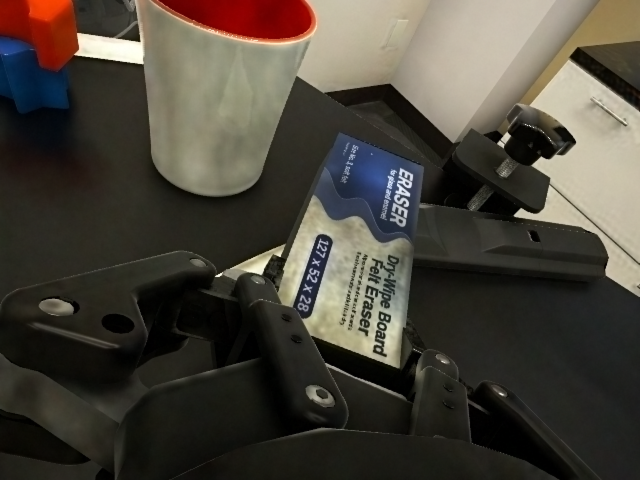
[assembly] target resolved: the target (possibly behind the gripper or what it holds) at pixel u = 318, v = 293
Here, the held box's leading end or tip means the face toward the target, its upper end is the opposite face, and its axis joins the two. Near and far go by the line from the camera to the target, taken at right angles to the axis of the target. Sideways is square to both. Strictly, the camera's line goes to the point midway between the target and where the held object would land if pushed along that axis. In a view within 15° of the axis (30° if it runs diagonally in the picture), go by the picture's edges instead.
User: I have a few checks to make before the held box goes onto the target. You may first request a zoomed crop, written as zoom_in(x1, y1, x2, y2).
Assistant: zoom_in(160, 100, 540, 480)
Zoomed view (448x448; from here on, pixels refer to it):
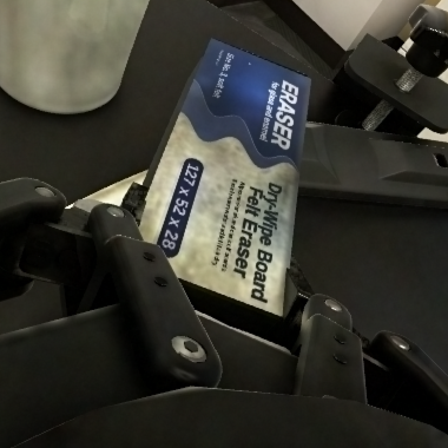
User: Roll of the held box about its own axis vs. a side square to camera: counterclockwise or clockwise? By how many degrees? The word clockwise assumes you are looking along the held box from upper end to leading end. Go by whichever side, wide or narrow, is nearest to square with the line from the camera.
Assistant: counterclockwise, 9.5°
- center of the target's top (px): (186, 228)
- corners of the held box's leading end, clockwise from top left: (187, 78), (284, 118), (244, 357), (92, 299)
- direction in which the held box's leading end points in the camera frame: [-0.29, 0.62, 0.73]
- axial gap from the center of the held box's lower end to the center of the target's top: 33 mm
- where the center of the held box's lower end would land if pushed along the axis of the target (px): (186, 227)
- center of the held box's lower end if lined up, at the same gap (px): (209, 189)
